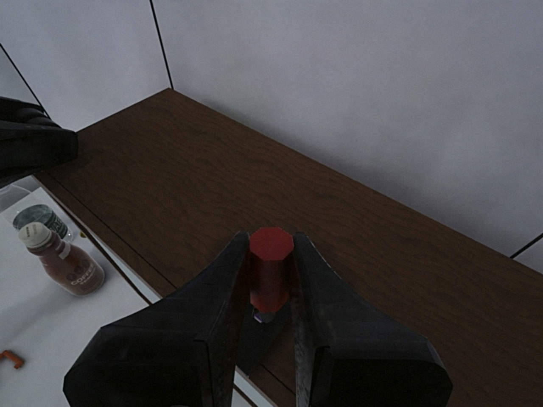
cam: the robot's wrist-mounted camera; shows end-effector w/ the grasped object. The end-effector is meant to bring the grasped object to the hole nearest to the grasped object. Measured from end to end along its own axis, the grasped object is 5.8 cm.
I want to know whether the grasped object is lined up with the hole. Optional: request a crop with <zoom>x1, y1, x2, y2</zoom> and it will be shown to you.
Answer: <zoom>210, 280, 310, 380</zoom>
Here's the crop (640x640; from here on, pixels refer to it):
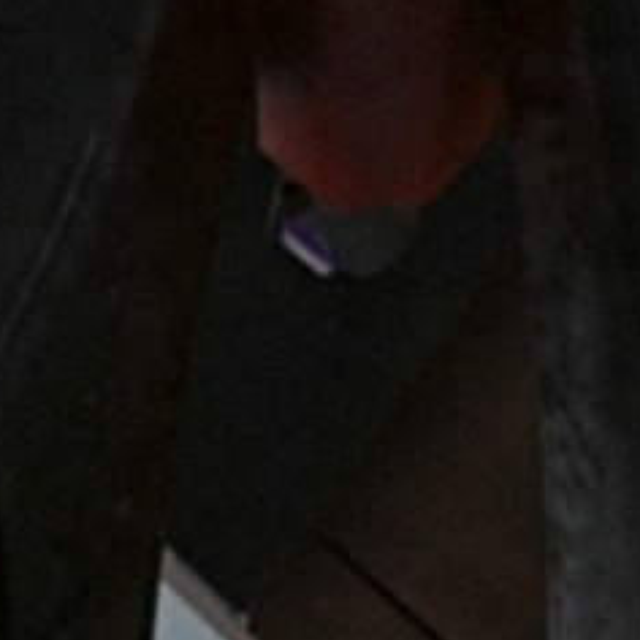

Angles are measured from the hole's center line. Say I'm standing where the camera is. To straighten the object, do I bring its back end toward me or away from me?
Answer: Toward

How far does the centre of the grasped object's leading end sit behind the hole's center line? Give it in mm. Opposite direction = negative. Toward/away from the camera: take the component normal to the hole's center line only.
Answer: -4.8

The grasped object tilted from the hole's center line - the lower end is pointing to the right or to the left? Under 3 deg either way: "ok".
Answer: ok

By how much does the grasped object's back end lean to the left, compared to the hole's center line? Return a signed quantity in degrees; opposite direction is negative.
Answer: -1
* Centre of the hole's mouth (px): (332, 205)
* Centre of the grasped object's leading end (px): (362, 251)
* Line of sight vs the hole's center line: 18 deg
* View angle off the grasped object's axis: 26 deg
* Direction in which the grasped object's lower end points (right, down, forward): [-0.04, 0.75, 0.66]
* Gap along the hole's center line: 3.7 mm
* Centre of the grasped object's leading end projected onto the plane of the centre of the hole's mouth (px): (362, 265)
